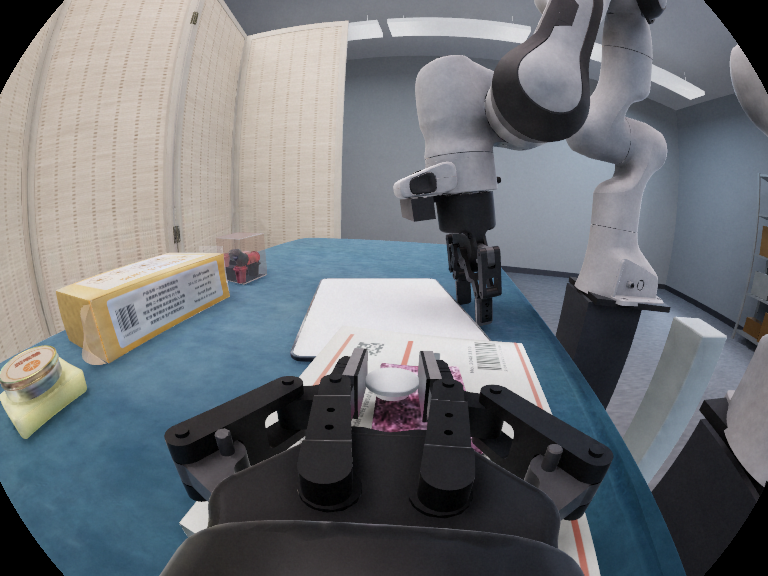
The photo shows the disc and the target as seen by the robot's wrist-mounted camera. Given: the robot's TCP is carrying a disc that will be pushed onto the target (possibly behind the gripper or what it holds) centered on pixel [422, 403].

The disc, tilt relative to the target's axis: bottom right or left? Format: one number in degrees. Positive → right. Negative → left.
0.9
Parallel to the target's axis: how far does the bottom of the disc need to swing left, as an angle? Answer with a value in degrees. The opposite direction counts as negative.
0.9
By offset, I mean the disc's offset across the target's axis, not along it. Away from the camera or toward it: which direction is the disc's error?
Toward the camera.
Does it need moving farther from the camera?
Yes.
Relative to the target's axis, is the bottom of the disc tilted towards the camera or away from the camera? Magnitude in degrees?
8.0 degrees towards
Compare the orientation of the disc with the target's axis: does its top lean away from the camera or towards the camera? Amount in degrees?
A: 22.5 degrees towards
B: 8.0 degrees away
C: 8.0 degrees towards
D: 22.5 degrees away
B
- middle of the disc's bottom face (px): x=391, y=392
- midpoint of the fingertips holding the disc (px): x=392, y=371
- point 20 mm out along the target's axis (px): x=426, y=375
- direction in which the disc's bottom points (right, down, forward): [-0.03, 0.99, 0.16]
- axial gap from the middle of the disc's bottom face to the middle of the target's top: 11.3 mm
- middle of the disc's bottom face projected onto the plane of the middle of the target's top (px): x=391, y=407
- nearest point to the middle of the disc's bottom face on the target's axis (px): x=424, y=387
